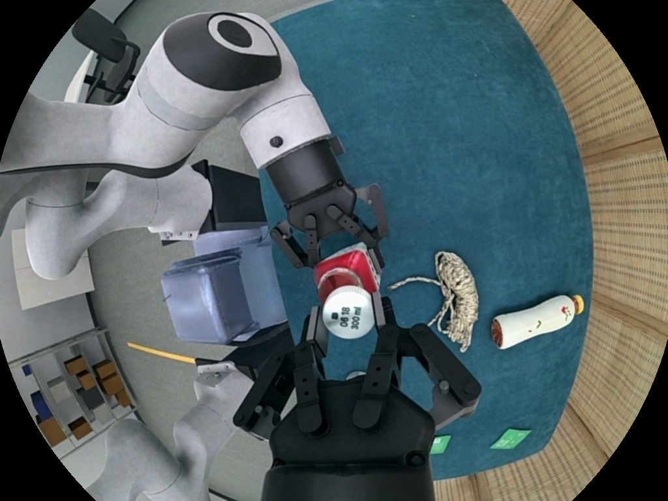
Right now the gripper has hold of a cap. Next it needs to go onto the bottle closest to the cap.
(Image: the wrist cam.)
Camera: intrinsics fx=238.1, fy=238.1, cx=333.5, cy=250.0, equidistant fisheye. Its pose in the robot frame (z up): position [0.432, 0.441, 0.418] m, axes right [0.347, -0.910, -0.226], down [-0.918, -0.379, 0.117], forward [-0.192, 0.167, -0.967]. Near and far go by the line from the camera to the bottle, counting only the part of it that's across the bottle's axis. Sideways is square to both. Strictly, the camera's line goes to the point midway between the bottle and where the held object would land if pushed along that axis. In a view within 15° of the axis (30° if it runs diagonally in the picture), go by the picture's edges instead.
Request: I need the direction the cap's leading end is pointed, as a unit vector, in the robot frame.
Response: [0.05, 0.12, -0.99]
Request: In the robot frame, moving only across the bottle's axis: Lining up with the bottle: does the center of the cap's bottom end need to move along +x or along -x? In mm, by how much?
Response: +x, 0.3 mm
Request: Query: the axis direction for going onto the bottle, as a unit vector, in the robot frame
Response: [0.00, 0.00, -1.00]
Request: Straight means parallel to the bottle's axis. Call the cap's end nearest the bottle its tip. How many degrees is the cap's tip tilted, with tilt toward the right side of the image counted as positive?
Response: -7°
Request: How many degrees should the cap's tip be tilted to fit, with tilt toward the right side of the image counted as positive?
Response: 7°
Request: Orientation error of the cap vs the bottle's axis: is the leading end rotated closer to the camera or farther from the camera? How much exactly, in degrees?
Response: Closer, 2 degrees
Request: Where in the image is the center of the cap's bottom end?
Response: [350, 307]
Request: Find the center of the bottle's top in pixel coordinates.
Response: [340, 289]
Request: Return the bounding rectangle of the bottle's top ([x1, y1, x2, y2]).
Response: [318, 267, 363, 311]
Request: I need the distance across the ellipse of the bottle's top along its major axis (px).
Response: 46 px
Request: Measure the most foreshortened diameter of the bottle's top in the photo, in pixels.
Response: 43 px
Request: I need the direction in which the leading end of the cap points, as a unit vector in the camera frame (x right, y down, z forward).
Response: [0.14, -0.21, 0.97]
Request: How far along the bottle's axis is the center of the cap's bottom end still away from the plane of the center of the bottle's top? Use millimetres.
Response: Hard to tell at this size: roughly 12 to 36 mm. A closer look would settle it.
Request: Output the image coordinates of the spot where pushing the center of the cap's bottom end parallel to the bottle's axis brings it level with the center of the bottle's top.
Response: [355, 296]
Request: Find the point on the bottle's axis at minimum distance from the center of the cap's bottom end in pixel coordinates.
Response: [333, 299]
